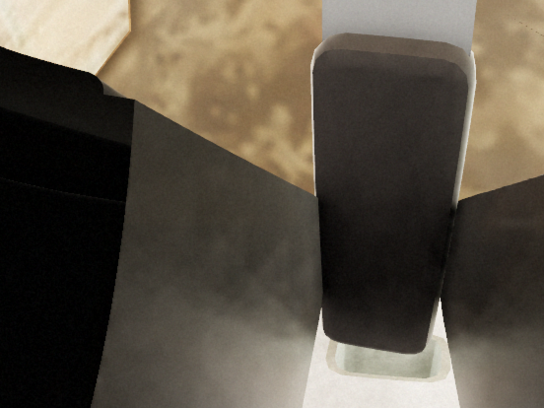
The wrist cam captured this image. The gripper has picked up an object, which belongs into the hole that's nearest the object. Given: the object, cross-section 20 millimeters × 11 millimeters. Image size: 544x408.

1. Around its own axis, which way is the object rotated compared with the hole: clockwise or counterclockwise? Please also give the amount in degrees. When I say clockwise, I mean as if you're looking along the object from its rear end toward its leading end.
5 degrees clockwise
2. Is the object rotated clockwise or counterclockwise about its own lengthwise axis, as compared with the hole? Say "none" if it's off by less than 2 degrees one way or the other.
Clockwise
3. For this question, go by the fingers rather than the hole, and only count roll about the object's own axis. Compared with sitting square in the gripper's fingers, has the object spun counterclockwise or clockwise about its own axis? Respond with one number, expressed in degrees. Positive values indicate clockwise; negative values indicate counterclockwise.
10
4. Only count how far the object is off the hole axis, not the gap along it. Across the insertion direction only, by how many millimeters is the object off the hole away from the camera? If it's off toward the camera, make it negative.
-2 mm
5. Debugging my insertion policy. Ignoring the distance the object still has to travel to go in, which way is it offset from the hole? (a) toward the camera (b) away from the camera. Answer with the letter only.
a
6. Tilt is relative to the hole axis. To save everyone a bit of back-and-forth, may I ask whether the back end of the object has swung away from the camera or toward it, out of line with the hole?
Toward
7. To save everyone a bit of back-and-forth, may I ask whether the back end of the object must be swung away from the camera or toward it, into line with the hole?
Away
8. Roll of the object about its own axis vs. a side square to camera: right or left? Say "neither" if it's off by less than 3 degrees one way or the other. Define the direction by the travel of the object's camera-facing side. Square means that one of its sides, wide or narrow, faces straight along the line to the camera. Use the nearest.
Left
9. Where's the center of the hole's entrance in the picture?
[388, 354]
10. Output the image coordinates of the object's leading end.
[377, 332]
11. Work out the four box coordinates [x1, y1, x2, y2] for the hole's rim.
[334, 331, 441, 378]
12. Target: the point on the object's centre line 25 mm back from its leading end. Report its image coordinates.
[384, 234]
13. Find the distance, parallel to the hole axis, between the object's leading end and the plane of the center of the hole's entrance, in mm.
8 mm
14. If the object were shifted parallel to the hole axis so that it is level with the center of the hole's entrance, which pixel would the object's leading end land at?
[375, 359]
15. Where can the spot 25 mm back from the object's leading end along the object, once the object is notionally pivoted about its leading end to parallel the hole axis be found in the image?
[385, 218]
